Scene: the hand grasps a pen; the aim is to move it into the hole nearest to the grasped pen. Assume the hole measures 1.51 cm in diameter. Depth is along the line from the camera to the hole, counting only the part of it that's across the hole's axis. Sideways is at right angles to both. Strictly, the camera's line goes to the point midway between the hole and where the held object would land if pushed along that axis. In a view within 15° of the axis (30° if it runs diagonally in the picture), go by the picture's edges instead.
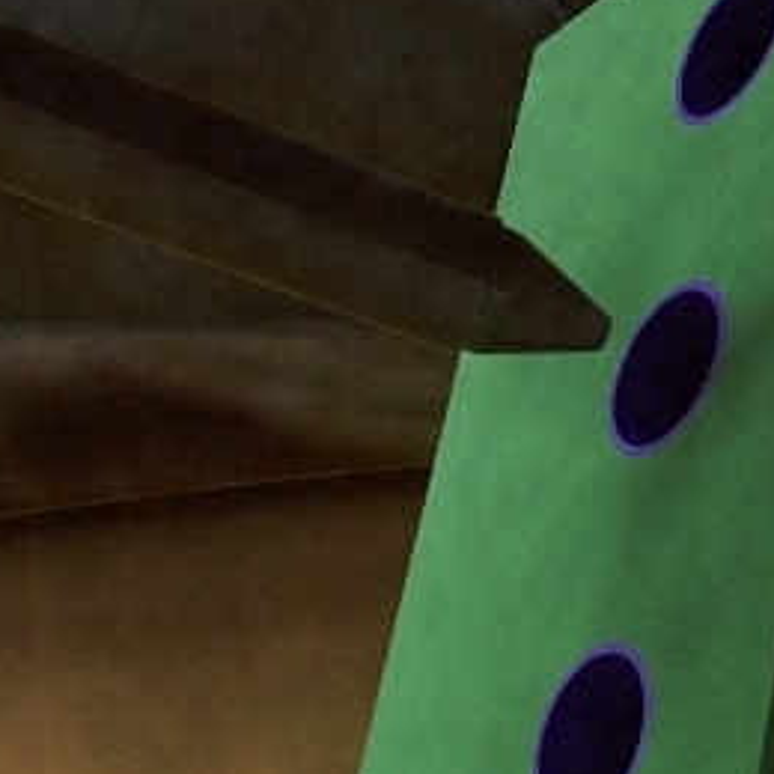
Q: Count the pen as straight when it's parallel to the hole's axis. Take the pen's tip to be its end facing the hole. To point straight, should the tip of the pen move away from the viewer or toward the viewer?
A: away
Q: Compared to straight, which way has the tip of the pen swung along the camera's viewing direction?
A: Toward the camera
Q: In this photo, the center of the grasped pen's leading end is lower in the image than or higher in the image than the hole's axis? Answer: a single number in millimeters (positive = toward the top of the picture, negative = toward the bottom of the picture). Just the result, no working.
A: 0
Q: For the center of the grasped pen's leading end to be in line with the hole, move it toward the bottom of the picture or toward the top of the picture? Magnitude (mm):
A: 0 mm
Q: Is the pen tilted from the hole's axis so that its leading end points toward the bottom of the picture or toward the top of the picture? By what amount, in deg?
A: 6 degrees up
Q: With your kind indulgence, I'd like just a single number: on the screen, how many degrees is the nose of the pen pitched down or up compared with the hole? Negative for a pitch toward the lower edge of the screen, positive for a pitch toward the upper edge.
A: +6°
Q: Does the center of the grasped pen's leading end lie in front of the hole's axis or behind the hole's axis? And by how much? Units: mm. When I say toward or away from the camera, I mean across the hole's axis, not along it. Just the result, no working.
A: 0 mm
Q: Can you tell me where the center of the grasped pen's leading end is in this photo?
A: [609, 336]
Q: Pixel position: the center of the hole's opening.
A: [664, 367]
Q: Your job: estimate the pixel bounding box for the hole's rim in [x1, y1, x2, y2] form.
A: [613, 289, 718, 446]
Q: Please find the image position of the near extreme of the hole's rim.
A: [702, 387]
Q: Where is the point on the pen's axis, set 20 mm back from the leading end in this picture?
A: [391, 253]
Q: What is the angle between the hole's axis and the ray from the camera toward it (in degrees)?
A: 61
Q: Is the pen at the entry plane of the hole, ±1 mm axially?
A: no
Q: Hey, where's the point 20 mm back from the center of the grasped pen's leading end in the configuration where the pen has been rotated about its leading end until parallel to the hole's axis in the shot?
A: [412, 236]
